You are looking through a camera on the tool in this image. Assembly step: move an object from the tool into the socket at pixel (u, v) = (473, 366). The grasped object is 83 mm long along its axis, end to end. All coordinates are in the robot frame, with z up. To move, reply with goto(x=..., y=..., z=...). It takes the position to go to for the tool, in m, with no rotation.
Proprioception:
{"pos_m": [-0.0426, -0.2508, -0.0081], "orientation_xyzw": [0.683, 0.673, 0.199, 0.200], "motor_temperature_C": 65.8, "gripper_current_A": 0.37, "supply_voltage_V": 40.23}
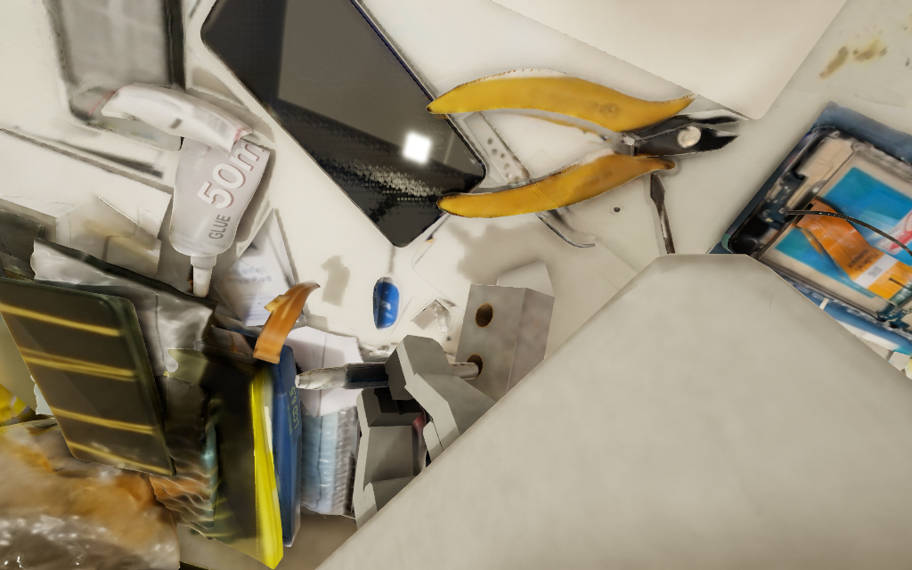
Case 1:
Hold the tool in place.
goto(x=-0.0426, y=-0.2508, z=-0.0081)
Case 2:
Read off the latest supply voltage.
40.23 V
